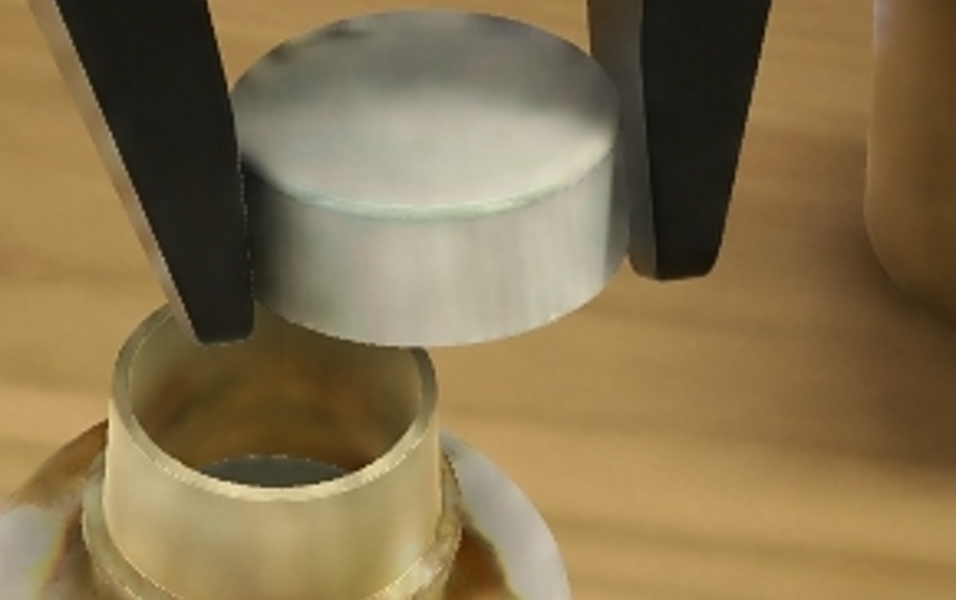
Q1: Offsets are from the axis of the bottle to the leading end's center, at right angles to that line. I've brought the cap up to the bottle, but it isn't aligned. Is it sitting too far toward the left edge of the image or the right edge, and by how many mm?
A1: The right edge, 9.7 mm
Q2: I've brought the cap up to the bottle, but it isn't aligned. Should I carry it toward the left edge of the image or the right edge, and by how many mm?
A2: The left edge, 9.7 mm
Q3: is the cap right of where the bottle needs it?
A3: yes
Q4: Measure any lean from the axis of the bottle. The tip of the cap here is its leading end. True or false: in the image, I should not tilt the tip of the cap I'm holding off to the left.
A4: False
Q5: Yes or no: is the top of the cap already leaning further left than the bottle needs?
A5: yes
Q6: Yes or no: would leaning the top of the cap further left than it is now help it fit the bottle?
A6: no
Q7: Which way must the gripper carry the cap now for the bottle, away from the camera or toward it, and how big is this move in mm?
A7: Toward the camera, 10.6 mm.
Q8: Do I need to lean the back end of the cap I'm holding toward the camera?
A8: Yes.
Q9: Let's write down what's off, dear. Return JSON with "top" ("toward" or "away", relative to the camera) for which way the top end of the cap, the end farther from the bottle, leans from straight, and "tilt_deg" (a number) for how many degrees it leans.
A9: {"top": "away", "tilt_deg": 9}
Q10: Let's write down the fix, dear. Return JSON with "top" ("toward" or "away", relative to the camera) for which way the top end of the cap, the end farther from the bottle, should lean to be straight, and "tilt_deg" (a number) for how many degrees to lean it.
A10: {"top": "toward", "tilt_deg": 9}
